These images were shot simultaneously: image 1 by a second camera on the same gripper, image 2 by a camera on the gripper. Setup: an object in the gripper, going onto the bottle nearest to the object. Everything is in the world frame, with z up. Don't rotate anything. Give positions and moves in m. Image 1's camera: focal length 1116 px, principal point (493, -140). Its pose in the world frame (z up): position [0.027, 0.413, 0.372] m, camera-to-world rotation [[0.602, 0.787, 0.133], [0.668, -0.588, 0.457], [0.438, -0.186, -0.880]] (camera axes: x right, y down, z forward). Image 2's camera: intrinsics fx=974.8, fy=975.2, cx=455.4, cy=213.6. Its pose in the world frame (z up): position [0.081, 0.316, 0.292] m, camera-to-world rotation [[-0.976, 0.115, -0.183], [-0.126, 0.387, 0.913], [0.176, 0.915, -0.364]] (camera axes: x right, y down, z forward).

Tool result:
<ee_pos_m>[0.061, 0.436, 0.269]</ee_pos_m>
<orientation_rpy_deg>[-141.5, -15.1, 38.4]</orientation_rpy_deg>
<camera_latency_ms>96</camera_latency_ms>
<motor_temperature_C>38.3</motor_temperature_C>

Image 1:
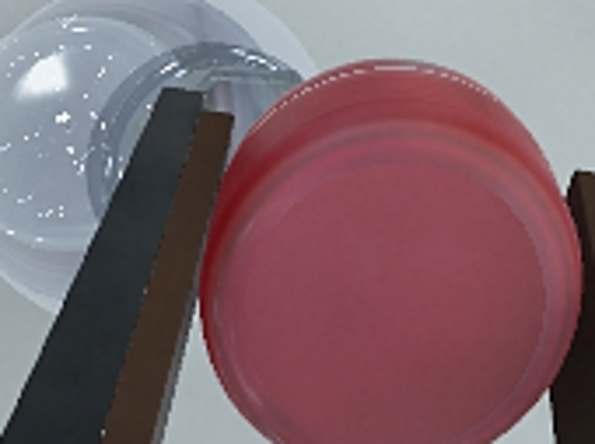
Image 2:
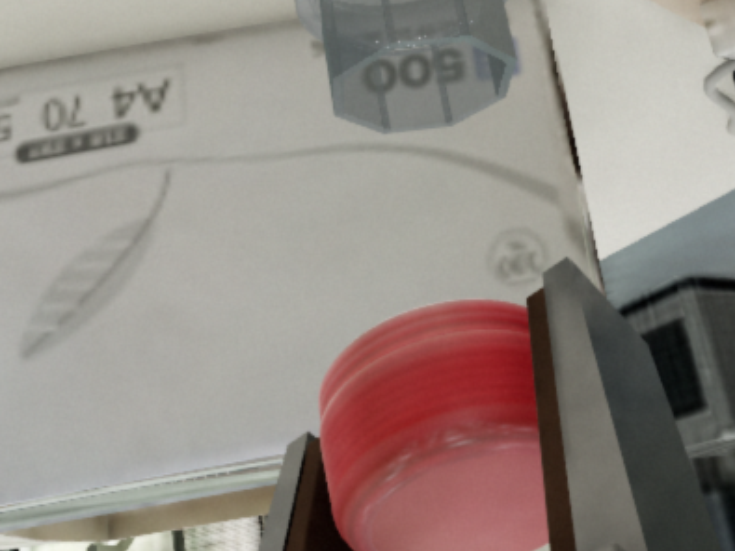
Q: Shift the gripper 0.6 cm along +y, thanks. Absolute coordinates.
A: [0.061, 0.442, 0.269]
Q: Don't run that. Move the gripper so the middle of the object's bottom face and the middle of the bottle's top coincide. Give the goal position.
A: [0.057, 0.435, 0.228]
